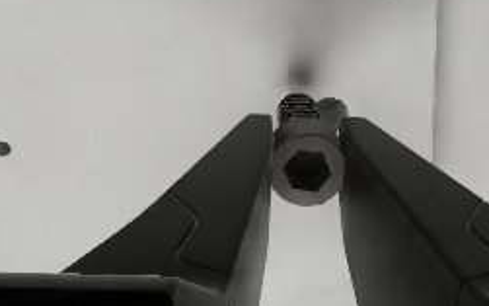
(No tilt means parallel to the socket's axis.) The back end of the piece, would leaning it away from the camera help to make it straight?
Yes
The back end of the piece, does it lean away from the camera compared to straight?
No
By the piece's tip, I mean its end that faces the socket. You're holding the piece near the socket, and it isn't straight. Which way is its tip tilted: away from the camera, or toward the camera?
away
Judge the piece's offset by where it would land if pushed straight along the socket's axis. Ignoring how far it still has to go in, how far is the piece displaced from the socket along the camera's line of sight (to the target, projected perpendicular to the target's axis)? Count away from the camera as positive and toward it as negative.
-6.3 mm
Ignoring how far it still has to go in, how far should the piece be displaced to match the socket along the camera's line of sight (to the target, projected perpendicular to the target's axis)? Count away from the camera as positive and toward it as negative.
+6.3 mm
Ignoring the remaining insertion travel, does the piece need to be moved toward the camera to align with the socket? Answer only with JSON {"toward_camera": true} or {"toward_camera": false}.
{"toward_camera": false}
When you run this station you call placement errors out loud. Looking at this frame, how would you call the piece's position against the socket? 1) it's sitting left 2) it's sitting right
1
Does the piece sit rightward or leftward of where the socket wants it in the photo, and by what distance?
Leftward, 6.1 mm
